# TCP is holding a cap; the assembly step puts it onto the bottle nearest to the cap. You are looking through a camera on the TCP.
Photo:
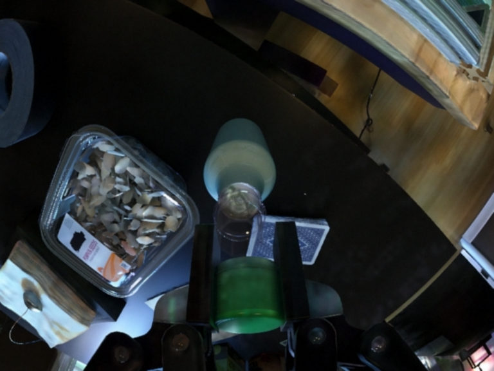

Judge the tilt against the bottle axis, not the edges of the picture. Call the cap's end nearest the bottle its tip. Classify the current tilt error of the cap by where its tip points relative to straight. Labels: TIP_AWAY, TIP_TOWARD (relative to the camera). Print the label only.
TIP_TOWARD
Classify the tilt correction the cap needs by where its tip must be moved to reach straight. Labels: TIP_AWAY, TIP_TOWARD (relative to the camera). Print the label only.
TIP_AWAY
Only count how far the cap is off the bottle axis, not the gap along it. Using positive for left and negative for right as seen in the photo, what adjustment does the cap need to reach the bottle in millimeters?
+2.6 mm
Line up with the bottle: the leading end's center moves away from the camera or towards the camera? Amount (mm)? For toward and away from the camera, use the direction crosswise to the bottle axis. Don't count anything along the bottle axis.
towards, 5.3 mm
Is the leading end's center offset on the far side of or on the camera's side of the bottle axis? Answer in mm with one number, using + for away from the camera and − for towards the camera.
5.3
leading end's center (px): (247, 273)
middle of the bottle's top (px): (239, 239)
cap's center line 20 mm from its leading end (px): (249, 324)
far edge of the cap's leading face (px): (247, 287)
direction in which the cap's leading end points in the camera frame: [-0.03, -0.66, 0.75]
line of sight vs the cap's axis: 62.4 deg
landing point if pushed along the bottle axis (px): (246, 248)
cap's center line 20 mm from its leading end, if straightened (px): (248, 317)
